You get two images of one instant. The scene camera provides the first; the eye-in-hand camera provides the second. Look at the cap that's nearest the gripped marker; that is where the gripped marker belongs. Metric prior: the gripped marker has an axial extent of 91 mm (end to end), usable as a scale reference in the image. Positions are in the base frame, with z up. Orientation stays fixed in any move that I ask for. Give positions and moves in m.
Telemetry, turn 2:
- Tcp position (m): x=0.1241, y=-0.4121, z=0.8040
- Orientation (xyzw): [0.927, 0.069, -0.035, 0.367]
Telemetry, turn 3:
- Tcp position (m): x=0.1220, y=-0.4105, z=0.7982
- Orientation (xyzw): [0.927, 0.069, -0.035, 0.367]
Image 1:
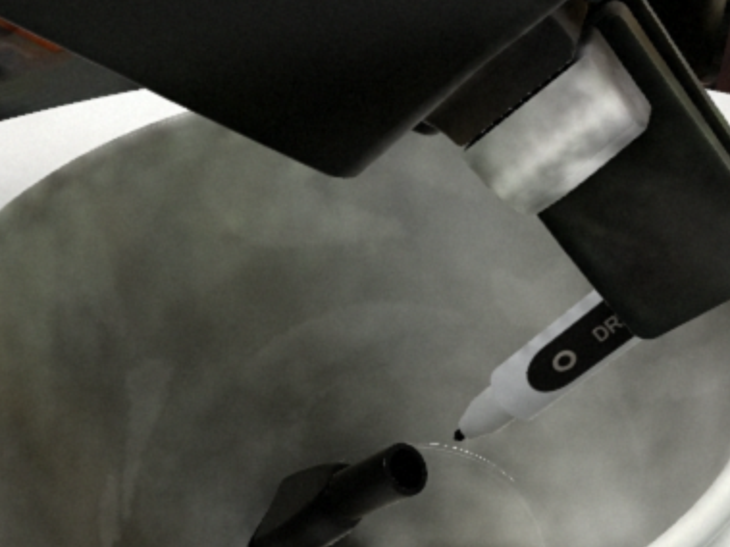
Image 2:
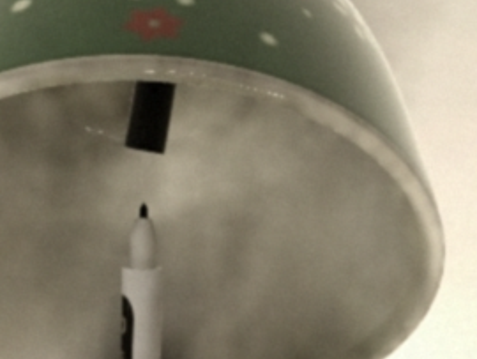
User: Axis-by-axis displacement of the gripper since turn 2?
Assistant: x=-0.0021, y=0.0016, z=-0.0058
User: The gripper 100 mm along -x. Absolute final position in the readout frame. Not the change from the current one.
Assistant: x=0.0220, y=-0.4105, z=0.7982
